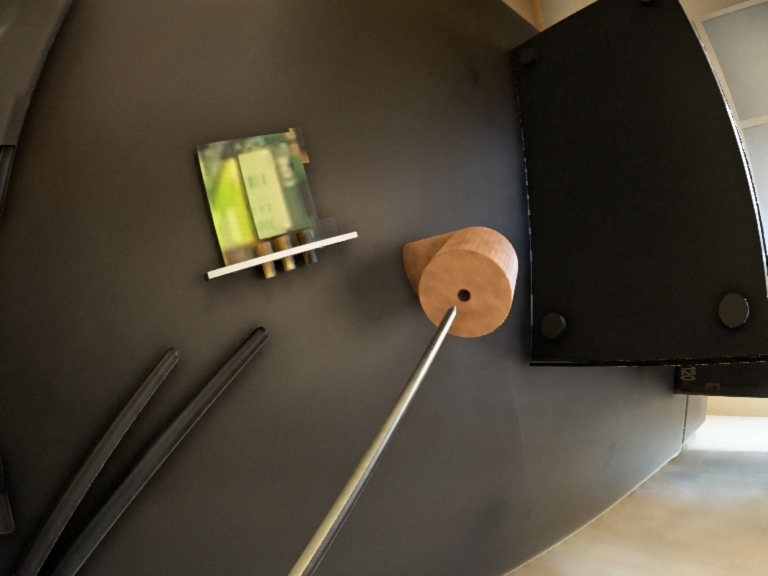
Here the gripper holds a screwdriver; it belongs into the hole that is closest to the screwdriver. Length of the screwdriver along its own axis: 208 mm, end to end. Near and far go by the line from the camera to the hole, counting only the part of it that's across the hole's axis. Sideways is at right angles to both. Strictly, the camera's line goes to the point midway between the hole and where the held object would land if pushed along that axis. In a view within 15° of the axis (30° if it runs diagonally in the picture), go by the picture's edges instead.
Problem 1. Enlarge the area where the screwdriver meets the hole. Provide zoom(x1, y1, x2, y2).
zoom(420, 250, 520, 350)
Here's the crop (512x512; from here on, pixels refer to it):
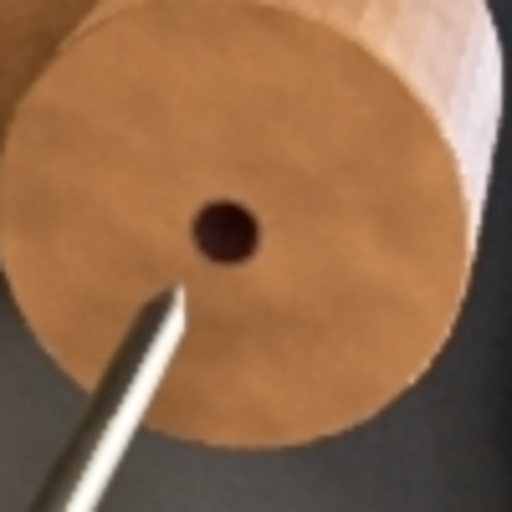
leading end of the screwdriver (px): (176, 288)
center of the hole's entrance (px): (226, 232)
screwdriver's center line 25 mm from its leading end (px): (95, 443)
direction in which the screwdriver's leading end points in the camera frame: [0.38, -0.41, 0.83]
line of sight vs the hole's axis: 25 deg
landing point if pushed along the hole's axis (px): (207, 229)
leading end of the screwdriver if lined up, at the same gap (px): (196, 292)
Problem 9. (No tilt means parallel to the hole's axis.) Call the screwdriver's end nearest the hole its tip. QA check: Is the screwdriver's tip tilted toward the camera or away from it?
The tip is tilted 3° toward the camera.
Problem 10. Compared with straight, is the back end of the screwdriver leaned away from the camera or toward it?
Away from the camera
